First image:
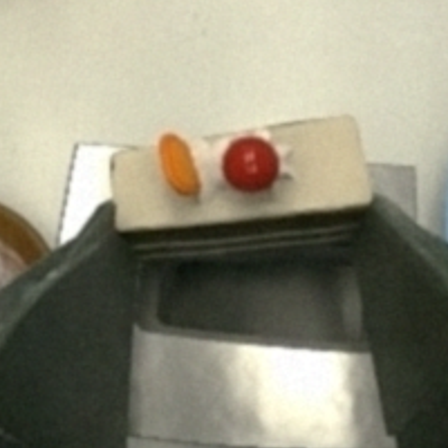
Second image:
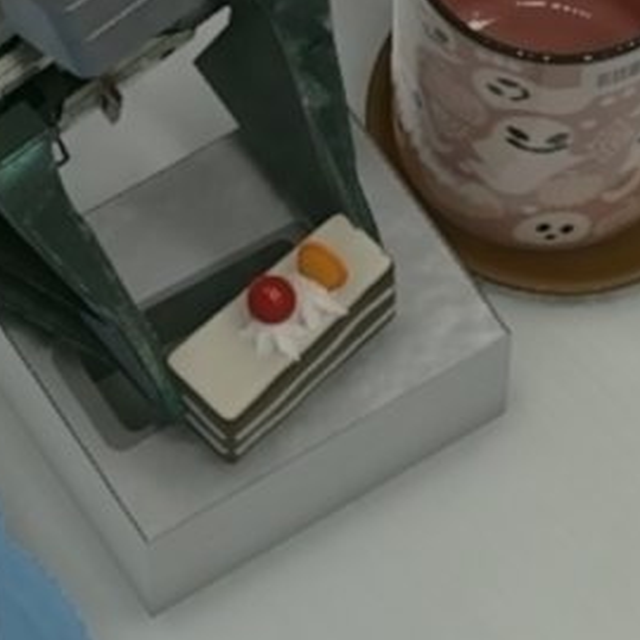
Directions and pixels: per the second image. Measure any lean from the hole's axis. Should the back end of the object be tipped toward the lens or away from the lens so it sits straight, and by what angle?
Away from the lens, 2°
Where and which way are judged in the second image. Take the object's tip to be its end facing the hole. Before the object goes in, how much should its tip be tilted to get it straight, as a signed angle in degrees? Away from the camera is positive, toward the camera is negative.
-2°
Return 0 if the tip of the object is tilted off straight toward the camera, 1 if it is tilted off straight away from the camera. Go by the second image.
1
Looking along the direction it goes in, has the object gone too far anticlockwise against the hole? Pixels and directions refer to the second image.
Yes
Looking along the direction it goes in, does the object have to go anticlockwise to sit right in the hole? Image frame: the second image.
No
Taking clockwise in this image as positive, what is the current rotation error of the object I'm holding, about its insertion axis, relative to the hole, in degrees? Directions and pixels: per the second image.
-12°
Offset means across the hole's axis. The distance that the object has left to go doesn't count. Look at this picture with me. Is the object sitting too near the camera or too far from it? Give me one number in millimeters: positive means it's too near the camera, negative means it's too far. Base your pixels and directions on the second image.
+13 mm
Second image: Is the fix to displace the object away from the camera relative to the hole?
Yes
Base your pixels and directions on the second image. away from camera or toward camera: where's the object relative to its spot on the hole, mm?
toward camera, 13 mm
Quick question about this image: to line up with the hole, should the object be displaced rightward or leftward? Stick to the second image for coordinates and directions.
It should be displaced leftward.
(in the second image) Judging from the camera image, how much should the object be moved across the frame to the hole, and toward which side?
21 mm toward the left
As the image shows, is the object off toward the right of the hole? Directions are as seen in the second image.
Yes
